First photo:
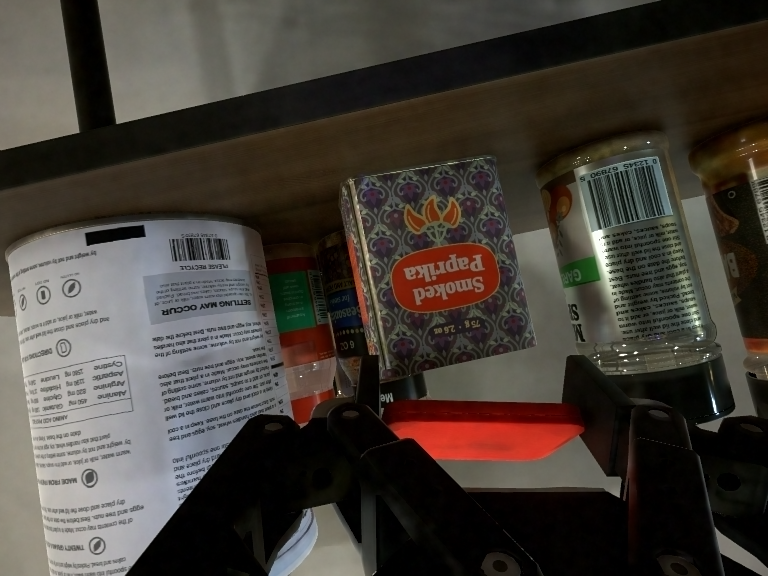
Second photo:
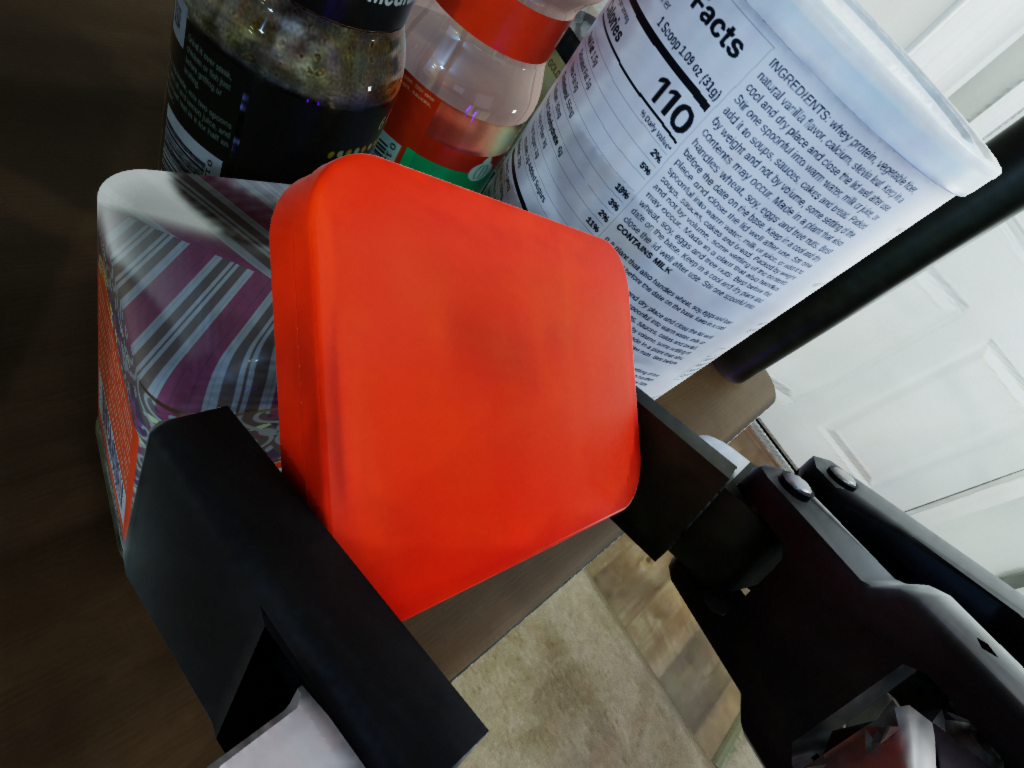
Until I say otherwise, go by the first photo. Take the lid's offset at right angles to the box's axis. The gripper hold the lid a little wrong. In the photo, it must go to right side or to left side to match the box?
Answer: Left side
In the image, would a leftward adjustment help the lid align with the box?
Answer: Yes
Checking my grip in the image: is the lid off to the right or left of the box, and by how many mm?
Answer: Right, 2.8 mm
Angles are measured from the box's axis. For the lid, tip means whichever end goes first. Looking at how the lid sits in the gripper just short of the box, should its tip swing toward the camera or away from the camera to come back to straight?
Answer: Its tip should swing 30° toward the camera.
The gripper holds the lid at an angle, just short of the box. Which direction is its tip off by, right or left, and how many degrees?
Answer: Right, 6 degrees
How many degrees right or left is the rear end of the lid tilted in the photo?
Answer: 6° left.
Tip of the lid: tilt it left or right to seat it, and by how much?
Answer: Left by 6°
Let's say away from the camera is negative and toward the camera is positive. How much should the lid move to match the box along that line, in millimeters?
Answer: -32.3 mm
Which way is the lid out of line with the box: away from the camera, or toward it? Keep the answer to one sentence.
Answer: It is out of line toward the camera.
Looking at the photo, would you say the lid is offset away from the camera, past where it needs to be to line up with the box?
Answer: No
